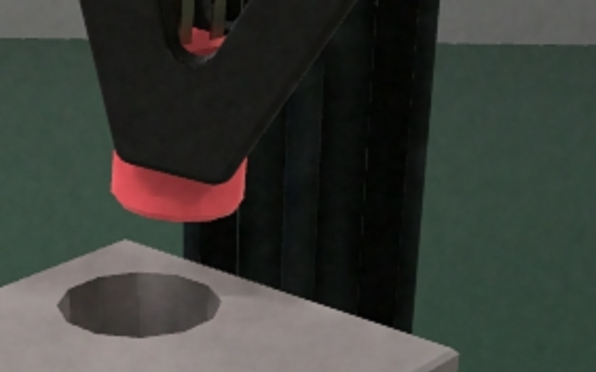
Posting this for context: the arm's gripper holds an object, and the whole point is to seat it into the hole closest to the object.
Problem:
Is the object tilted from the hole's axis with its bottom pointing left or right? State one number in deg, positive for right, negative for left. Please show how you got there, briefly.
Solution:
Bottom at (176, 201)
20 mm back along its center line: (187, 50)
If it were straight, that would be at (176, 50)
The difference has a component of 11.7 px right
At about 7.93 px/mm, that's 11.7 / 7.93 = 1.5 mm
Its upper end leans asin(1.5 / 20) = 4° that way, so its bottom points left
Answer: -4
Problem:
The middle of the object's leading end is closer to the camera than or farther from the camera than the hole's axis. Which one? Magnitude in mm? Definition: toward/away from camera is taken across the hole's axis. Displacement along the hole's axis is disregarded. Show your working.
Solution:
Bottom at (176, 201), hole at (139, 303)
Gap along the axis ≈ 12.4 mm
Pushed straight in, it lands at (177, 287)
Its miss has a component of 14.8 px farther from the camera
Scale that way ≈ 2.92 px/mm
Offset = 14.8 / 2.92 = 5.1 mm
Answer: farther, 5.1 mm
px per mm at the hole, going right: 7.5
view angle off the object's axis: 71 degrees
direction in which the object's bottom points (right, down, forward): [-0.05, 0.88, 0.47]
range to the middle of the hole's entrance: 19.1 cm
